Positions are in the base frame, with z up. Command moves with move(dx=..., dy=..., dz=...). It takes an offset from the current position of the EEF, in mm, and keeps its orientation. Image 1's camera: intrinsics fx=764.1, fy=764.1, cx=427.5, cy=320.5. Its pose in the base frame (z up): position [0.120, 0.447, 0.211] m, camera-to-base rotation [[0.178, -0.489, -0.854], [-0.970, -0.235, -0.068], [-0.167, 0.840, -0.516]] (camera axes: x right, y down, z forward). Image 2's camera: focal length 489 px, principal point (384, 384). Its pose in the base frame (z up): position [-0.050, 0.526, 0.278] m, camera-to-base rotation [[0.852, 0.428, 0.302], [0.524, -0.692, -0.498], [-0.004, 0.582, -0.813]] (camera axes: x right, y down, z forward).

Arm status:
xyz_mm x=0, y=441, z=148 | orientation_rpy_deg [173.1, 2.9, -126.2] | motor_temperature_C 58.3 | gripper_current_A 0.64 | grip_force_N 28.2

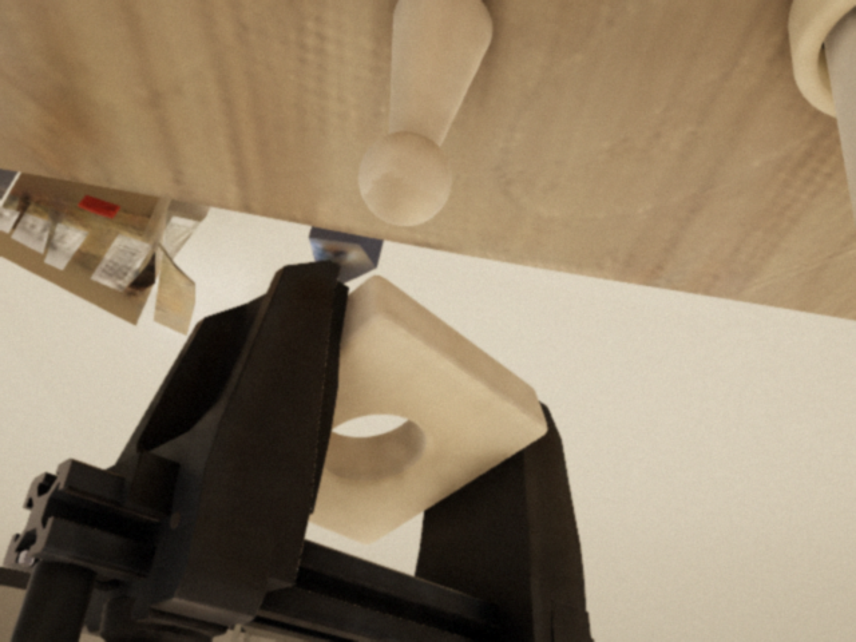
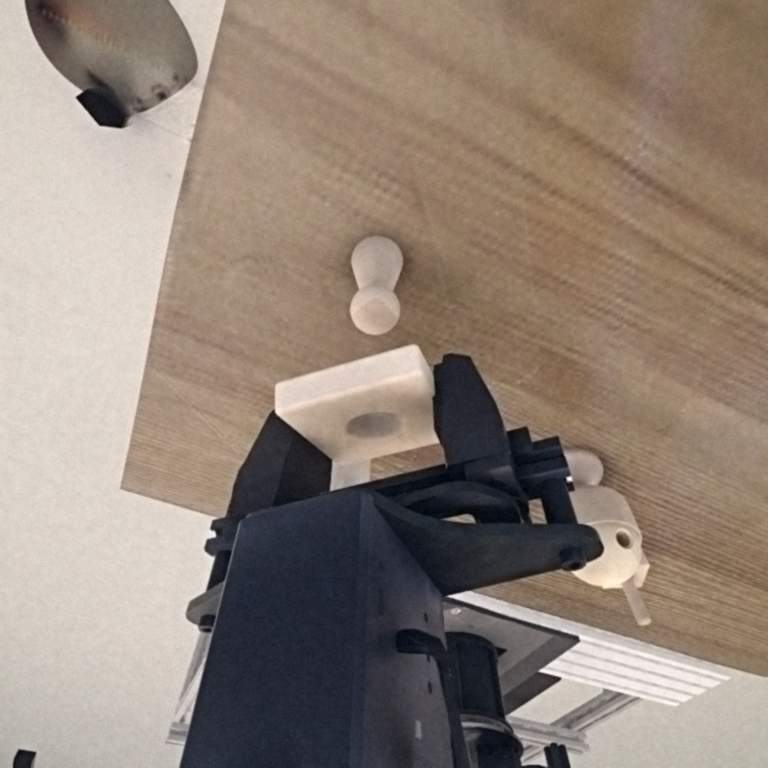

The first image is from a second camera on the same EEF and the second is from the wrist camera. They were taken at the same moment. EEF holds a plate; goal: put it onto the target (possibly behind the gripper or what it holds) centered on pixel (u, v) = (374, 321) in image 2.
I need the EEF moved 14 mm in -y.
move(dx=0, dy=-14, dz=0)
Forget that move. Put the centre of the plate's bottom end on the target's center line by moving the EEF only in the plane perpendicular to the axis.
move(dx=-2, dy=3, dz=0)
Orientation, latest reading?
[173.1, 2.9, -126.2]
